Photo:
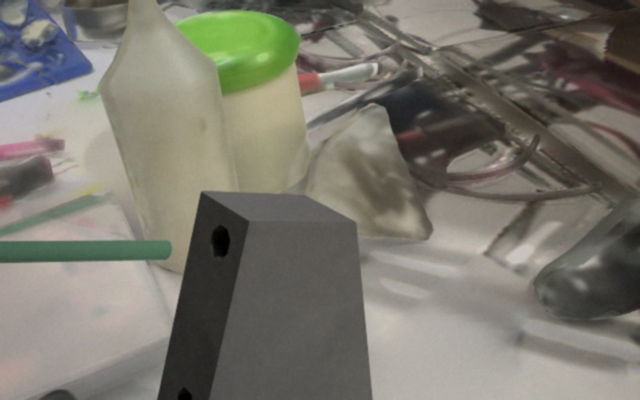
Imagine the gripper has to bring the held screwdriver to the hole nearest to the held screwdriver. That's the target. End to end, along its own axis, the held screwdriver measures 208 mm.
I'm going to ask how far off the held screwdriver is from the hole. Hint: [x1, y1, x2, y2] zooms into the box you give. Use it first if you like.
[40, 140, 260, 360]
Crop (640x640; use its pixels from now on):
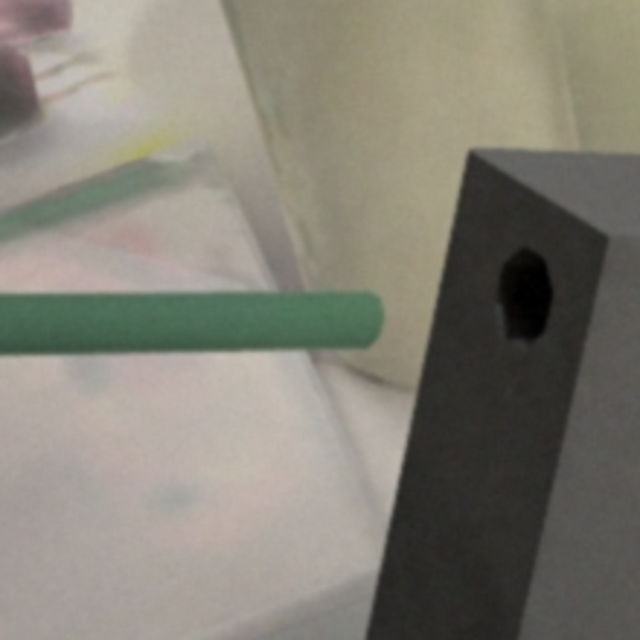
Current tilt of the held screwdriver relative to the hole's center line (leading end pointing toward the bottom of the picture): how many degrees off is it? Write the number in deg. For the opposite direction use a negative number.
1
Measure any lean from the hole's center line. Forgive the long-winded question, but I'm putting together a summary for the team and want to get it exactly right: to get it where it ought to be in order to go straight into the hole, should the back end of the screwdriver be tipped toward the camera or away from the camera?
Away
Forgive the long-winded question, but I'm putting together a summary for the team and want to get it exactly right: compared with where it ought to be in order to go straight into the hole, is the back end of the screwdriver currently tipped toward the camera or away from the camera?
Toward
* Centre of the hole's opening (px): (523, 299)
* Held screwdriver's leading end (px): (369, 320)
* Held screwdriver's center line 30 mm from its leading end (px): (77, 322)
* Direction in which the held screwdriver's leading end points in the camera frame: [0.65, 0.04, 0.76]
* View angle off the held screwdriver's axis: 52 deg
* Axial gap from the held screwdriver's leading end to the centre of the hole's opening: 0.0169 m
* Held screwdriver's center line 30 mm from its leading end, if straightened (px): (53, 326)
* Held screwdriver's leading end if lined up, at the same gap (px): (370, 301)
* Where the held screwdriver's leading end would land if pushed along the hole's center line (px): (522, 317)
